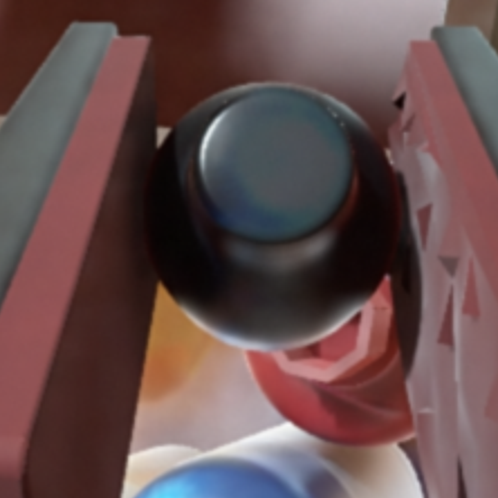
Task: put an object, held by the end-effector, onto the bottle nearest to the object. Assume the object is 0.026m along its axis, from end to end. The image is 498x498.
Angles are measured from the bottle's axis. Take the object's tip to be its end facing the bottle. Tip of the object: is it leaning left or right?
Left.
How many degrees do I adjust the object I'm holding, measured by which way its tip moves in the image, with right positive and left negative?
18°
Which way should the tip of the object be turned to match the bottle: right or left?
Right
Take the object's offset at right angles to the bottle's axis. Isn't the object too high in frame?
Yes
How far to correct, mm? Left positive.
5.4 mm
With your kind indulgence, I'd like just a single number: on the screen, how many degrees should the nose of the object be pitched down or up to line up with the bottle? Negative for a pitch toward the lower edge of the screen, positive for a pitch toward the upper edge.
+4°
